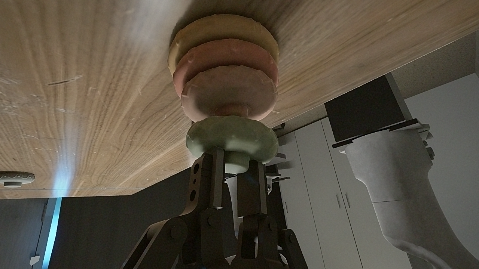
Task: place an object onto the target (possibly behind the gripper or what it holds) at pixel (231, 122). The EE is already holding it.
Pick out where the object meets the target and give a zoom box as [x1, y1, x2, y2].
[160, 80, 290, 210]
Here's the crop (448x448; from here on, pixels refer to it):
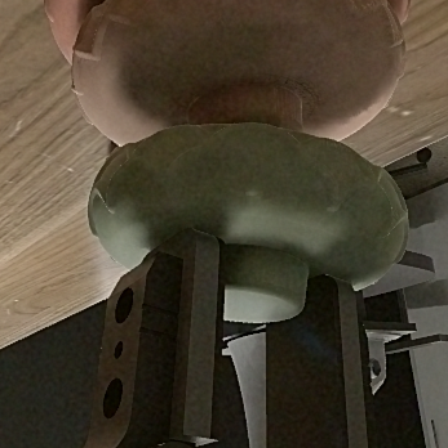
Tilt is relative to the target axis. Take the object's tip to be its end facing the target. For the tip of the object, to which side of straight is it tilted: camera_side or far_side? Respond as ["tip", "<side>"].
["tip", "far_side"]
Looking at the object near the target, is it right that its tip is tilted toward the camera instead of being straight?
No
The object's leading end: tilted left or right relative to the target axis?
right
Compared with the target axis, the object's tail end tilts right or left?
left
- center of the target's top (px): (247, 146)
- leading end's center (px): (252, 191)
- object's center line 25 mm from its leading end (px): (241, 300)
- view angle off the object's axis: 64°
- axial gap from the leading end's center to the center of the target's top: 11.0 mm
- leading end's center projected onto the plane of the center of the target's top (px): (247, 146)
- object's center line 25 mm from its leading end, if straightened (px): (263, 302)
